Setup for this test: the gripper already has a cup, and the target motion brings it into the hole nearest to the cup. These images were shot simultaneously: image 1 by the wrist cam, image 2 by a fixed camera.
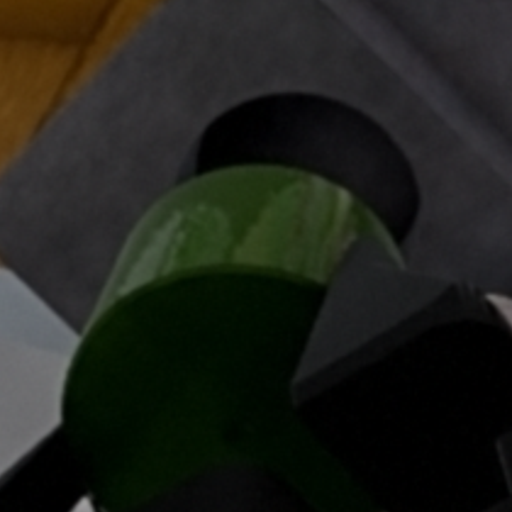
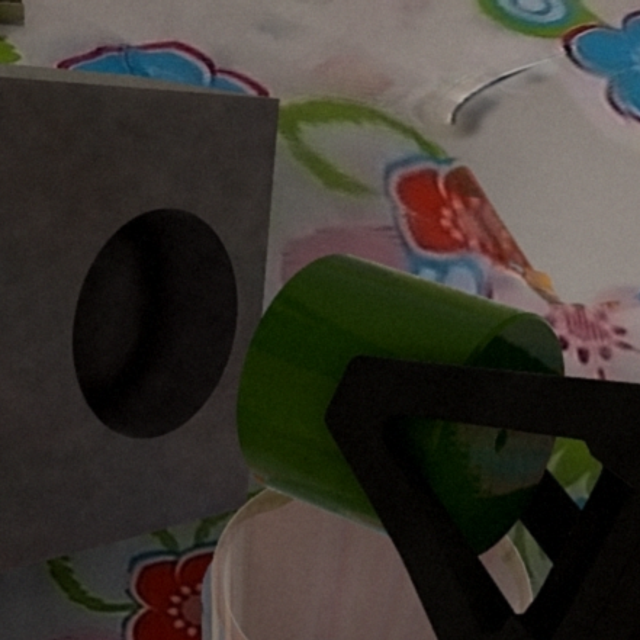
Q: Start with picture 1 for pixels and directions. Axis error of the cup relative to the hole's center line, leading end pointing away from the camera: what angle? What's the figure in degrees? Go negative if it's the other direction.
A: -0.7
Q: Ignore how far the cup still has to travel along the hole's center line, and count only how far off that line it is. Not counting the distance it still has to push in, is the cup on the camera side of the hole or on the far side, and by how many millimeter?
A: On the far side, 2.3 mm.
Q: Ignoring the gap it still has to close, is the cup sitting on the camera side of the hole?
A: No
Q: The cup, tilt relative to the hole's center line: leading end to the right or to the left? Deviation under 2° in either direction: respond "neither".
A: Left
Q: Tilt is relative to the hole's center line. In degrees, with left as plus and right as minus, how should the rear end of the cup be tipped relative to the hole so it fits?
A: +4.4°
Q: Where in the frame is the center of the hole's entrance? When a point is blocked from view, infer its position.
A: (295, 214)
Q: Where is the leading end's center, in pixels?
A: (260, 306)
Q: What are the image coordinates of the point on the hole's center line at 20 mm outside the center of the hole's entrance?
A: (283, 245)
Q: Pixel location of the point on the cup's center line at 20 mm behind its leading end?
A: (251, 355)
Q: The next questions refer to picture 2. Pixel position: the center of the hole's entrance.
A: (160, 325)
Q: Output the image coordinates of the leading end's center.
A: (318, 375)
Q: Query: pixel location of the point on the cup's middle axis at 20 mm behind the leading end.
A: (395, 403)
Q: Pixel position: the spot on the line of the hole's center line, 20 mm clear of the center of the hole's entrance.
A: (227, 343)
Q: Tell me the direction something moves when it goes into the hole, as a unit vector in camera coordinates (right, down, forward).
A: [-0.84, -0.27, 0.47]
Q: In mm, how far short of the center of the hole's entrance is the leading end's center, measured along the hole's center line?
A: 47.3 mm
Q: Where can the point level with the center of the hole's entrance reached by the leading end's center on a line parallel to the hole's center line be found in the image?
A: (153, 330)
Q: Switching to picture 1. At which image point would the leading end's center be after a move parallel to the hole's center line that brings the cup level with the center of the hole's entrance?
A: (291, 224)
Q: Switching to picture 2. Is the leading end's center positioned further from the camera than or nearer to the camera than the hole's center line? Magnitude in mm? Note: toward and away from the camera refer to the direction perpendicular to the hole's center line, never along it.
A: 1.8 mm nearer
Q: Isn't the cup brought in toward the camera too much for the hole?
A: Yes
